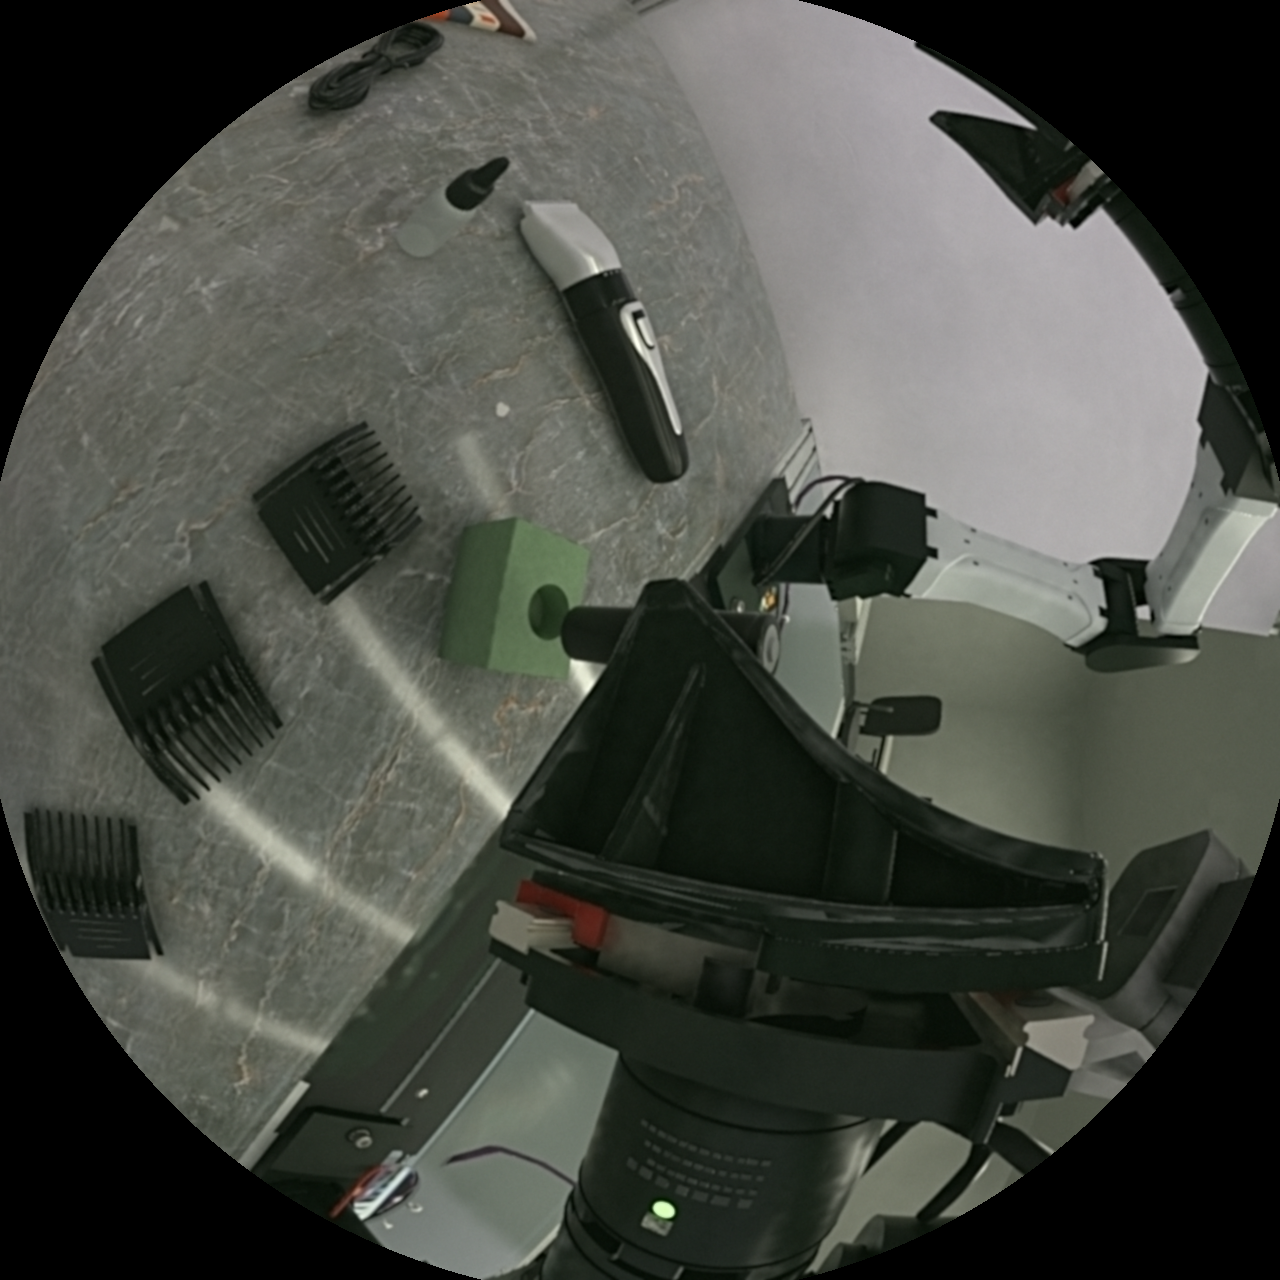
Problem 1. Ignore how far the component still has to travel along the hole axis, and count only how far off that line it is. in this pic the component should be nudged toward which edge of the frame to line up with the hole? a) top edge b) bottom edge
a

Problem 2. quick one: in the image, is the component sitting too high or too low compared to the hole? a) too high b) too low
b

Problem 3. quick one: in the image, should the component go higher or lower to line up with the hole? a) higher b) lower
a

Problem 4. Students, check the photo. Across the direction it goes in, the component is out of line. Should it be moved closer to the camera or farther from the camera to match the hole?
Farther
